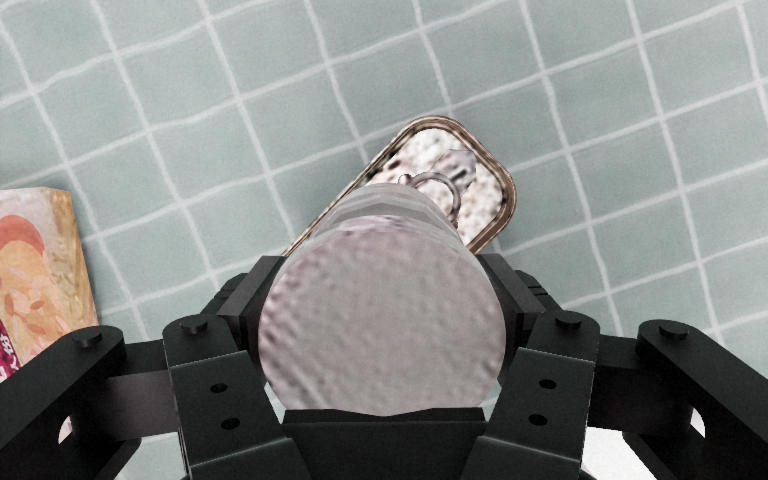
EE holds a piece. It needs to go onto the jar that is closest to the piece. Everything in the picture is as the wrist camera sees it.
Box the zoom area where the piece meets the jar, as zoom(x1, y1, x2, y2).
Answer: zoom(160, 30, 610, 480)
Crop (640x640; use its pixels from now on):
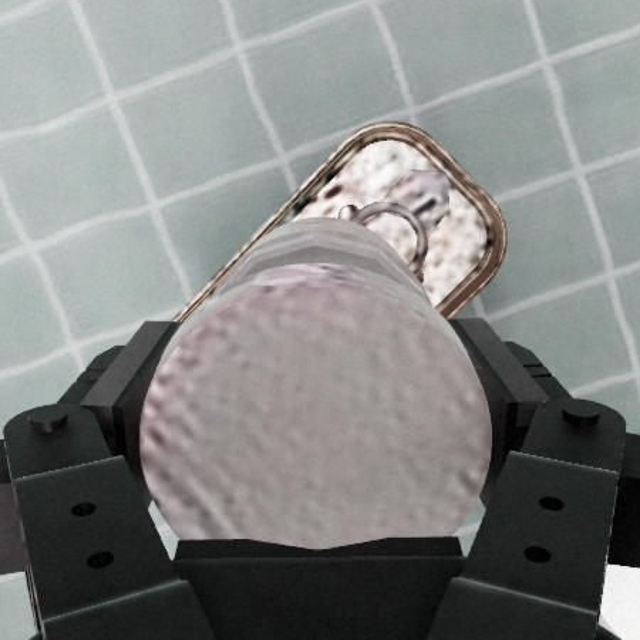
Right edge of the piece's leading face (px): (478, 426)
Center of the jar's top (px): (319, 360)
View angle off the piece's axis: 28.2°
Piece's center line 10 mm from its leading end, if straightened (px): (313, 441)
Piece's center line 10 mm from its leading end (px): (316, 449)

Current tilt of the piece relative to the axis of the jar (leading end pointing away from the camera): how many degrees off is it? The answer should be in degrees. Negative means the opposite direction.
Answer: -7.9

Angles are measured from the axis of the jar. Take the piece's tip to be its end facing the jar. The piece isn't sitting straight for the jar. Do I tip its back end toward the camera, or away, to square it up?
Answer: Toward

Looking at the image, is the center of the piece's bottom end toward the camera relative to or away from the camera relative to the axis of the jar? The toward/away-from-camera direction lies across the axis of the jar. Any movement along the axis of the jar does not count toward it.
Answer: Away

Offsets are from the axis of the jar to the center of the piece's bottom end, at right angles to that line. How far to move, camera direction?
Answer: 2.1 mm toward the camera.
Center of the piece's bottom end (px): (315, 419)
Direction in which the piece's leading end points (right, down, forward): [-0.01, -0.34, 0.94]
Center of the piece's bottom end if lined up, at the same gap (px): (315, 406)
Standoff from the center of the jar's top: 27.5 mm

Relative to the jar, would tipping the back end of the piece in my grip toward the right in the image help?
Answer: No
